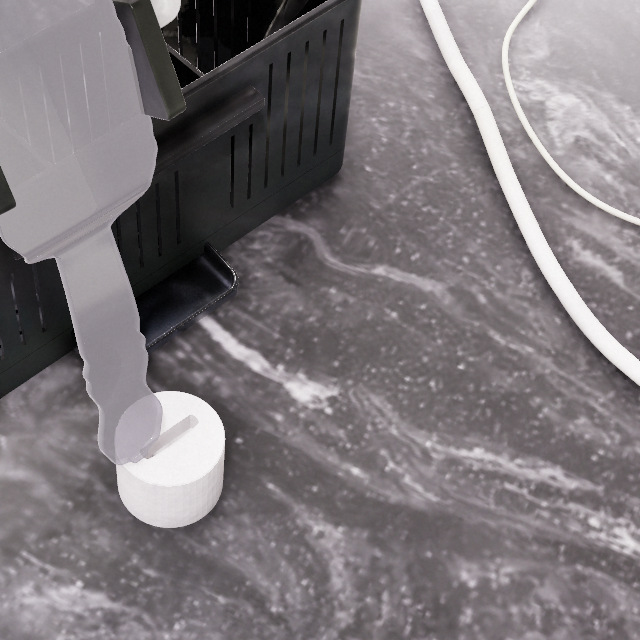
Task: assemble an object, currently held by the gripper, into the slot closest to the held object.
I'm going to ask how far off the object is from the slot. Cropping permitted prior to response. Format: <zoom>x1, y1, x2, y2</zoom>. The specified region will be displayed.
<zoom>10, 240, 310, 540</zoom>
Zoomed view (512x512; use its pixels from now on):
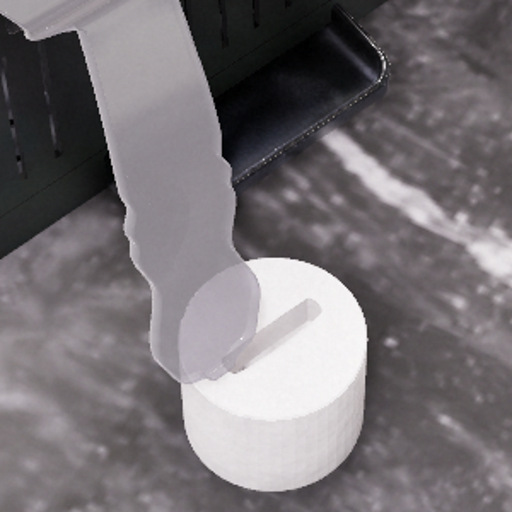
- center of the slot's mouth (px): (272, 336)
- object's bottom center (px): (221, 373)
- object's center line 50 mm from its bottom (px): (184, 217)
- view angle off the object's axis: 40 degrees
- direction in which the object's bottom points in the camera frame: [0.06, 0.70, 0.71]
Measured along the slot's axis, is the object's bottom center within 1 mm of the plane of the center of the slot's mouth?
yes
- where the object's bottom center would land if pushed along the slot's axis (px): (221, 375)
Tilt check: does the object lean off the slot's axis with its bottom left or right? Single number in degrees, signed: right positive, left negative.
7
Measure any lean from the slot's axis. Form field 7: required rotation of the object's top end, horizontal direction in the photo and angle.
Right, 7°
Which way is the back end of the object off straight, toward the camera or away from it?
Away from the camera, by 10°.
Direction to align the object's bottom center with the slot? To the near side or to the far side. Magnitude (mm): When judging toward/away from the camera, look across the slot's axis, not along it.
far side, 9.3 mm
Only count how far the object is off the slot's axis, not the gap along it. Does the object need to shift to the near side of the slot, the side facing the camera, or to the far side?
far
